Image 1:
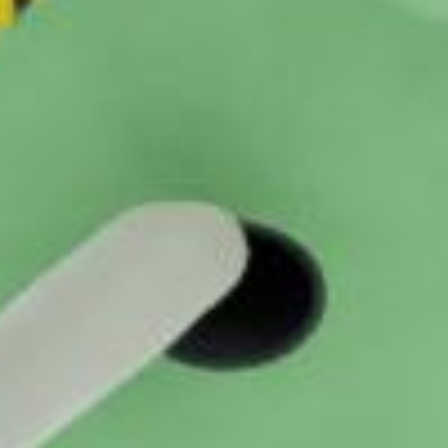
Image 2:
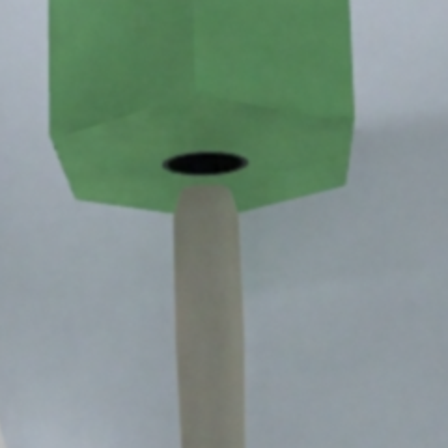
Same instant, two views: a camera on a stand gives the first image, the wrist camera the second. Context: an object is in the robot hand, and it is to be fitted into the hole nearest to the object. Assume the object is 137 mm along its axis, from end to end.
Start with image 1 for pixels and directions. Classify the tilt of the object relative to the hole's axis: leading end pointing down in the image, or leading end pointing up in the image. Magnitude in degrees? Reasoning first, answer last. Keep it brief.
Leading end at [190, 239]
50 mm back along its center line: [18, 386]
If it were straight, that would be at [16, 394]
The difference has a component of 8.3 px up in the image
At about 13.98 px/mm, that's 8.3 / 13.98 = 0.6 mm
Its rear end leans asin(0.6 / 50) = 1° that way, so its leading end points down in the image
Answer: down, 1°

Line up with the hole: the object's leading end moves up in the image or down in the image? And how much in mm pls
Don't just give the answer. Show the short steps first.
Leading end at [190, 239], hole at [225, 295]
Gap along the axis ≈ 6.1 mm
Pushed straight in, it lands at [210, 221]
Its miss has a component of 73.4 px up in the image
Scale that way ≈ 13.15 px/mm
Offset = 73.4 / 13.15 = 5.6 mm
Answer: down, 5.6 mm

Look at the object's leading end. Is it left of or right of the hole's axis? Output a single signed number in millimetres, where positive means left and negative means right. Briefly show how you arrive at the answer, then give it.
Leading end at [190, 239], hole at [225, 295]
Gap along the axis ≈ 6.1 mm
Pushed straight in, it lands at [210, 221]
Its miss has a component of 14.3 px left
Scale that way ≈ 13.12 px/mm
Offset = 14.3 / 13.12 = 1.1 mm
Answer: +1.1

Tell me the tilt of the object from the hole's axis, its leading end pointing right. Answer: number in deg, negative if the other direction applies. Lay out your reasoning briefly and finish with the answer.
Leading end at [190, 239]
50 mm back along its center line: [18, 386]
If it were straight, that would be at [16, 394]
The difference has a component of 2.3 px right
At about 13.93 px/mm, that's 2.3 / 13.93 = 0.2 mm
Its rear end leans asin(0.2 / 50) = 0° that way
Answer: 0
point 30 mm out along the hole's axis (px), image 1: [124, 387]
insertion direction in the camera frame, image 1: [0.23, -0.21, 0.95]
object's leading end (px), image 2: [205, 185]
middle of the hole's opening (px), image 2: [205, 163]
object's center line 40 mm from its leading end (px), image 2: [212, 409]
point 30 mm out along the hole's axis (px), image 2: [209, 326]
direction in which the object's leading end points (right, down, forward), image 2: [-0.02, -0.99, 0.16]
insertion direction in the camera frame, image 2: [-0.02, -0.99, 0.15]
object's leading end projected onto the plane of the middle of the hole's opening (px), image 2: [204, 151]

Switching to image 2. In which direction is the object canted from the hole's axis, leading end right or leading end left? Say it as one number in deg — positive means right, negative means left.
0

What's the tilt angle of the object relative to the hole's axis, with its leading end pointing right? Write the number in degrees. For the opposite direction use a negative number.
0
